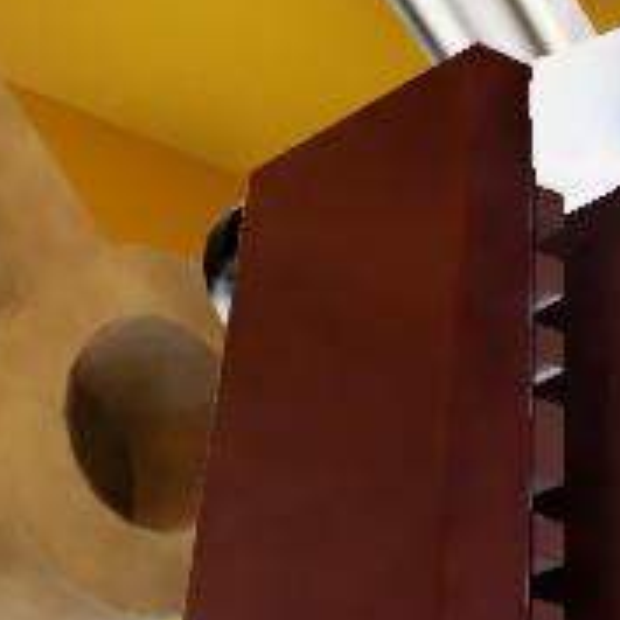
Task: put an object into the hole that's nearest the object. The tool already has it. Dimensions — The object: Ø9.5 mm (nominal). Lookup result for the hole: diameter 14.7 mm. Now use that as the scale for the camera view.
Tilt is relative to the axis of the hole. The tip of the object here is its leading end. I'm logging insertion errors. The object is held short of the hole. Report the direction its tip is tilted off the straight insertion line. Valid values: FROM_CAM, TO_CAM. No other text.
FROM_CAM
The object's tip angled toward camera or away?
away
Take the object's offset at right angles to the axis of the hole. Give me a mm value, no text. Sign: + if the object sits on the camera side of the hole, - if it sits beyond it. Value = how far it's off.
-3
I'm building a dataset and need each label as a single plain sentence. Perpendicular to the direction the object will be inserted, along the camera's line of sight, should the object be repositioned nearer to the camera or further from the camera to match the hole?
It should be repositioned nearer to the camera.
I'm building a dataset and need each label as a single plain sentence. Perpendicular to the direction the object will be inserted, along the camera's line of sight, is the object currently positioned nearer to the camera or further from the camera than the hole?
It is positioned further from the camera.
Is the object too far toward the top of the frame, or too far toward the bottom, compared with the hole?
Too far toward the top
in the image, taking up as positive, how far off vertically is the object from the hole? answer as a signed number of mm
+6 mm
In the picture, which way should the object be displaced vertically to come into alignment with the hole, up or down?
Down
